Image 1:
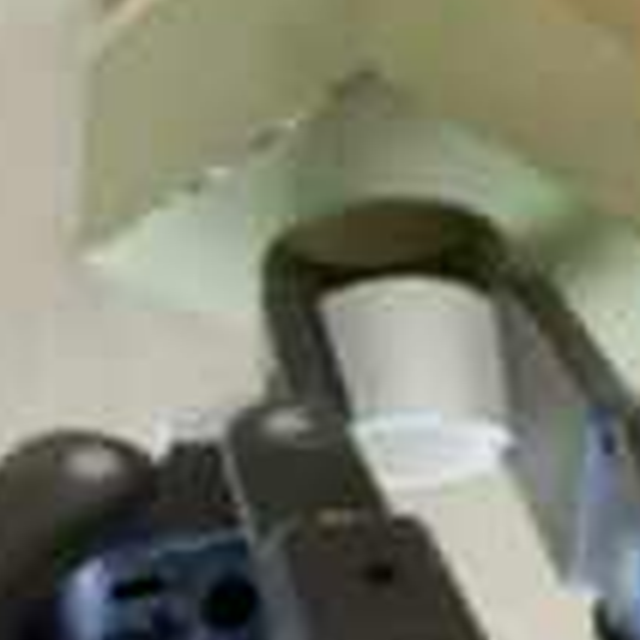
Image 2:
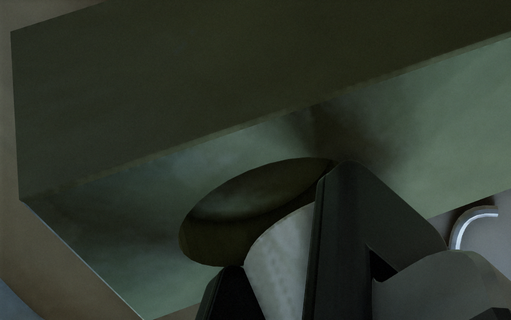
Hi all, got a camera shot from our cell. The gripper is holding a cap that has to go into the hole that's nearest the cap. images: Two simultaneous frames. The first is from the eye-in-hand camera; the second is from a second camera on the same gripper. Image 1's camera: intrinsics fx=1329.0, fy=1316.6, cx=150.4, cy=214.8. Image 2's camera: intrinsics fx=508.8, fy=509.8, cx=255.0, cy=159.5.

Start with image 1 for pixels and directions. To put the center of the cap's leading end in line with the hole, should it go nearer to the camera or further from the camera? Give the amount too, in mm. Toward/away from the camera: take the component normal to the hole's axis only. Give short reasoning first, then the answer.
Image 1: leading end at (390, 317), hole at (383, 268)
Image 2: leading end at (310, 234), hole at (270, 218)
Let g be the gap along the axis, d the offset away from image 1's camera, and s the offset to the right in image 1
s ≈ 0.2 mm
In image 1 it looks 6.5 mm out along the axis: 0.85 g + 0.52 d = 6.5
In image 2 it looks 5.4 mm across the axis (right is positive): 0.73 d + 0.68 s = 5.4
Solving: g = 3.2 mm, d = 7.2 mm
Answer: Nearer, 7.2 mm
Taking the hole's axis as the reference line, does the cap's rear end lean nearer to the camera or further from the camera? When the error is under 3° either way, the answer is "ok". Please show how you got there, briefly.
Leading end at (390, 317)
10 mm back along its center line: (398, 388)
If it were straight, that would be at (397, 385)
The difference has a component of 3.5 px further from the camera
At about 3.49 px/mm, that's 3.5 / 3.49 = 1.0 mm
Its rear end leans asin(1.0 / 10) = 6° that way, so its leading end points nearer to the camera
Answer: Further
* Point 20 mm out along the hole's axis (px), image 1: (398, 409)
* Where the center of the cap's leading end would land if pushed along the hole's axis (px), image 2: (303, 219)
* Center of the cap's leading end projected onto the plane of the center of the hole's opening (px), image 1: (387, 296)
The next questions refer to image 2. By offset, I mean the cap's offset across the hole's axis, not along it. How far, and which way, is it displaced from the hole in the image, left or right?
5.3 mm right
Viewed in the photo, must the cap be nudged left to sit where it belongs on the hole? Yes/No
Yes
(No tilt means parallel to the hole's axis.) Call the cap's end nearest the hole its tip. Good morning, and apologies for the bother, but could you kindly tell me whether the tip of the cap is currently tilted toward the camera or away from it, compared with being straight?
Toward
